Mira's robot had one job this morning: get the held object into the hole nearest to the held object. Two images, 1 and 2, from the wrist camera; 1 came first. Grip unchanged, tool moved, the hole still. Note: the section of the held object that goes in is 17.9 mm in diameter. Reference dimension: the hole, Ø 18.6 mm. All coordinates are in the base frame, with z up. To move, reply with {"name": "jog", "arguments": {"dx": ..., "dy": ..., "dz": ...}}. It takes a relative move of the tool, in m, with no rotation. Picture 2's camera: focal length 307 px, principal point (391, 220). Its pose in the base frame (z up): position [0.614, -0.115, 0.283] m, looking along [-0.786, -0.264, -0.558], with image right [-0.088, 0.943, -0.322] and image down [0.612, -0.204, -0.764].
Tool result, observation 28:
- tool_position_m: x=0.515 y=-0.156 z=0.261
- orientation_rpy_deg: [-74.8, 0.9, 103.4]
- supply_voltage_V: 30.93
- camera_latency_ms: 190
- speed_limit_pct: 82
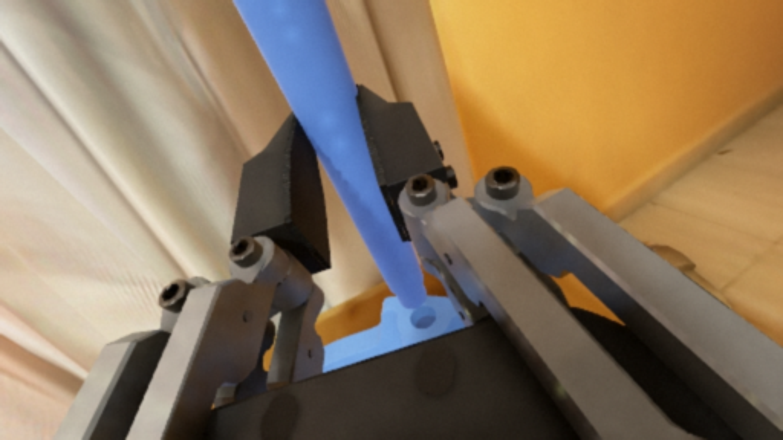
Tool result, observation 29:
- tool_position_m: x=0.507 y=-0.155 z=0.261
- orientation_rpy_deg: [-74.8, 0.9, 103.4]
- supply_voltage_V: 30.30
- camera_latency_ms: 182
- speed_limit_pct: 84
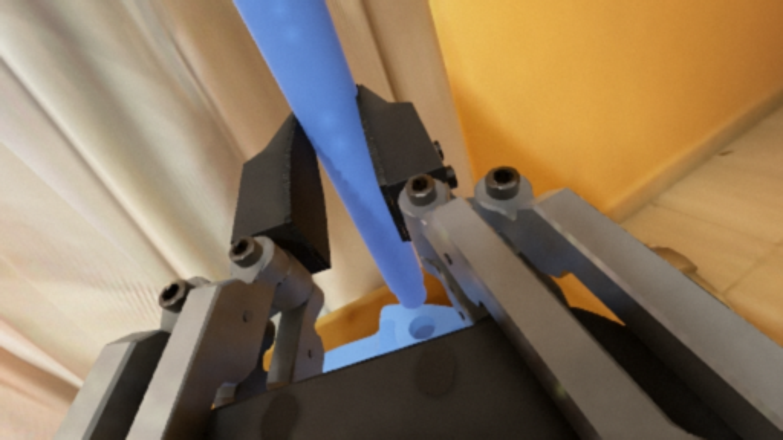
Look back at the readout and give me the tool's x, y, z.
x=0.507 y=-0.155 z=0.261

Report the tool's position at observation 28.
x=0.515 y=-0.156 z=0.261
